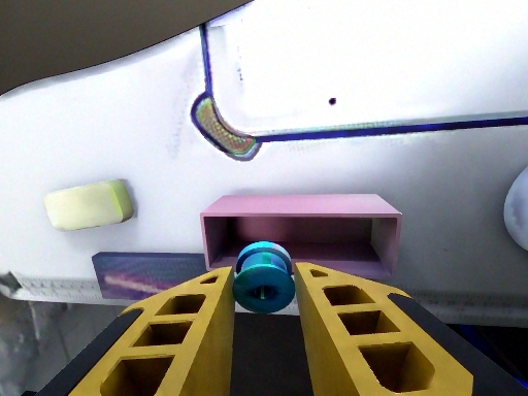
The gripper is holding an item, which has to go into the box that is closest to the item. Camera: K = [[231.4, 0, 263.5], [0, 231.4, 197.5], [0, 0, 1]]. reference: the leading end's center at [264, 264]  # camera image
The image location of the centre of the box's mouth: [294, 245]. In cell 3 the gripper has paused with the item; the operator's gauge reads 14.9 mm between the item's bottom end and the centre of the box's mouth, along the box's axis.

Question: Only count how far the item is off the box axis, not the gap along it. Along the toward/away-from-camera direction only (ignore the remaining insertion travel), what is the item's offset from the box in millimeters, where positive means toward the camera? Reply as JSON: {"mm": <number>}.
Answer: {"mm": -4.4}

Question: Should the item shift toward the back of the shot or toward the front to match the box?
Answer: Toward the front

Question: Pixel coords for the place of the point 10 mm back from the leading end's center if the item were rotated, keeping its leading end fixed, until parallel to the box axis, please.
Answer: [260, 278]

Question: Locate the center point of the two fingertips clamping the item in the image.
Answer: [263, 274]

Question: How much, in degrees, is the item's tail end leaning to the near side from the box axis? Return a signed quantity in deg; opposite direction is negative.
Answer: -8

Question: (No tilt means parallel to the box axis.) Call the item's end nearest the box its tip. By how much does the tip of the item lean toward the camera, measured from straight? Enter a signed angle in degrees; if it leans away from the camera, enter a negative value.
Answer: 8°

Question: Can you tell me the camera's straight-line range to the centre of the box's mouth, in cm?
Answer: 11.6 cm

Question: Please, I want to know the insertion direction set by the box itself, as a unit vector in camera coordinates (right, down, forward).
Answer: [0.15, -0.26, 0.95]

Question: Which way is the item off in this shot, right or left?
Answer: It's off to the left.

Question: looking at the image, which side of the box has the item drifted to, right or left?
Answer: left

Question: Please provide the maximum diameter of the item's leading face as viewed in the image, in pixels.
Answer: 54

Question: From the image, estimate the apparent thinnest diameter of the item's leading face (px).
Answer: 43

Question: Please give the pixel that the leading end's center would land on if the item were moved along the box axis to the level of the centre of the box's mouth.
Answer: [268, 248]
